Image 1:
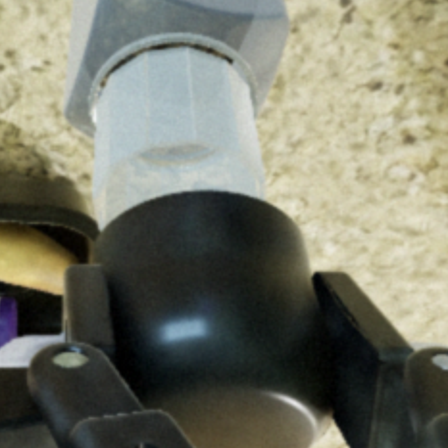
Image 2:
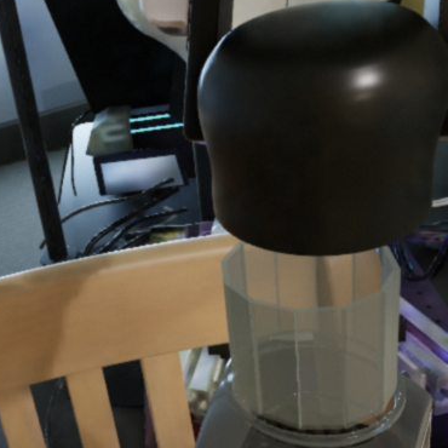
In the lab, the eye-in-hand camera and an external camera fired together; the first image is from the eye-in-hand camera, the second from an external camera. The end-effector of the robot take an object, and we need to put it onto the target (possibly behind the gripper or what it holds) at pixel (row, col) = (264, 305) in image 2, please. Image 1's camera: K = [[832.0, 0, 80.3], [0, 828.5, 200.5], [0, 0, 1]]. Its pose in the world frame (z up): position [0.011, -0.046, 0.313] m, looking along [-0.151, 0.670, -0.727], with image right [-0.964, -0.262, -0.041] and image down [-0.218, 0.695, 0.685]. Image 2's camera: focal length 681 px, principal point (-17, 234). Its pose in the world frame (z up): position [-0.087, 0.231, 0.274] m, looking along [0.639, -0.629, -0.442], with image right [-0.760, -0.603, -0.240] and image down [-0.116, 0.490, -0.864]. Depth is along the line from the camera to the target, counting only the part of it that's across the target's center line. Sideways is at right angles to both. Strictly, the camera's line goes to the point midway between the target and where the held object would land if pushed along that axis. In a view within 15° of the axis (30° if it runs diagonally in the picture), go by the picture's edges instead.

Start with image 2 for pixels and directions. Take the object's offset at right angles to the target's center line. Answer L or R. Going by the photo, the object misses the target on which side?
R
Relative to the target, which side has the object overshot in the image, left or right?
Right
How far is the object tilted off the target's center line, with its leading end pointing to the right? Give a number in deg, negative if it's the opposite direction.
-1
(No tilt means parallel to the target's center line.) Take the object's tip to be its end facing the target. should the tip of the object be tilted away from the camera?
no
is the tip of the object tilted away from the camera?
yes
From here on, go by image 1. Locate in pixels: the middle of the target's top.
(179, 206)
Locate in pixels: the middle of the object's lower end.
(197, 263)
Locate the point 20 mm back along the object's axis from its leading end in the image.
(204, 341)
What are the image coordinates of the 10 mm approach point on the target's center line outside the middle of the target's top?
(182, 237)
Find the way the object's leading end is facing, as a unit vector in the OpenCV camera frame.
[0.02, -0.74, 0.67]
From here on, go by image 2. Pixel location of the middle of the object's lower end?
(316, 198)
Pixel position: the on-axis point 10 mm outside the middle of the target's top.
(304, 230)
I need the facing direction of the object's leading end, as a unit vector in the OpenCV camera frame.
[0.25, 0.82, 0.51]
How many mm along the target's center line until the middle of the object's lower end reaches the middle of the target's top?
18.2 mm
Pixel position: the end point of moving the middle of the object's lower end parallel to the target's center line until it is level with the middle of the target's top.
(317, 263)
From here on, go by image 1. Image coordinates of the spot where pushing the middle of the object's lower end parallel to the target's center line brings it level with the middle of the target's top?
(192, 205)
